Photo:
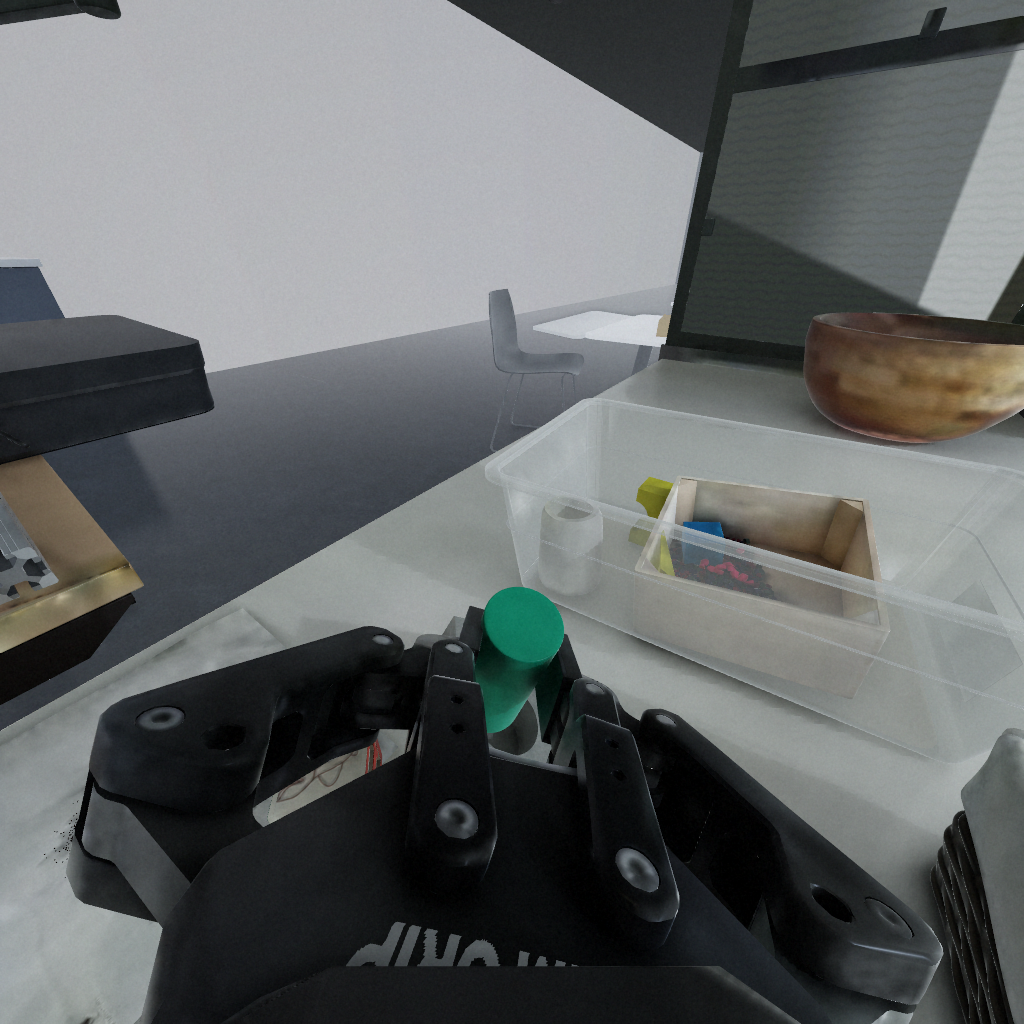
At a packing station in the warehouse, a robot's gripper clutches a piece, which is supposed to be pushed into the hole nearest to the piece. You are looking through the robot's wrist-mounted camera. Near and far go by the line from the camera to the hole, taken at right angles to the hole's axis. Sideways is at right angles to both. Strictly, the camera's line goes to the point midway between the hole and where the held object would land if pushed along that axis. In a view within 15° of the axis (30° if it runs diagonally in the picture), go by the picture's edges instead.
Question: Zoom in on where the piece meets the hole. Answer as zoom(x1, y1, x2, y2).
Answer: zoom(360, 560, 600, 800)
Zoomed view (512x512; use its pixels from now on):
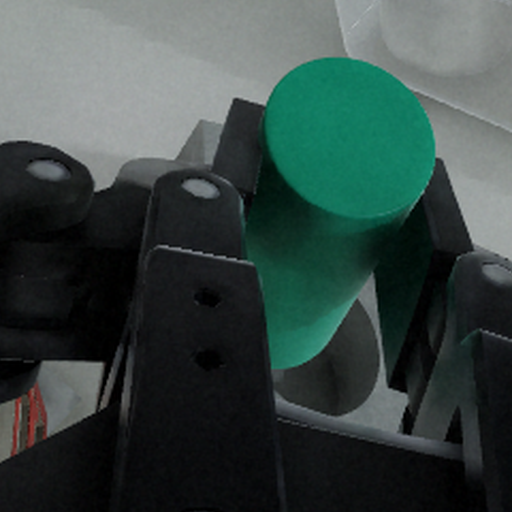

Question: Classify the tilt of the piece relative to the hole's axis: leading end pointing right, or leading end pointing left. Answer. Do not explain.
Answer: right

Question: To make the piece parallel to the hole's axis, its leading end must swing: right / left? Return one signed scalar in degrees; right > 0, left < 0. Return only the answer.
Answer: -5

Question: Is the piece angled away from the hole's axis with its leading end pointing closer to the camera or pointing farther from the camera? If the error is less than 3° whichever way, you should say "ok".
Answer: farther

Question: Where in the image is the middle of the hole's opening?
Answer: [314, 336]

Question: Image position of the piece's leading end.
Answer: [273, 293]

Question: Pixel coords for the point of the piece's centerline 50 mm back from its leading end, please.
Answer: [336, 168]

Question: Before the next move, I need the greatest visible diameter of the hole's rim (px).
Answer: 161 px

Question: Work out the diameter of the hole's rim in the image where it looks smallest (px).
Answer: 121 px

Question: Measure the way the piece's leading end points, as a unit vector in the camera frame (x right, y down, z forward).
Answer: [-0.25, 0.71, 0.66]

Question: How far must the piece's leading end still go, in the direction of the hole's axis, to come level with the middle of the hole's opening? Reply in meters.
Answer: 0.0074 m
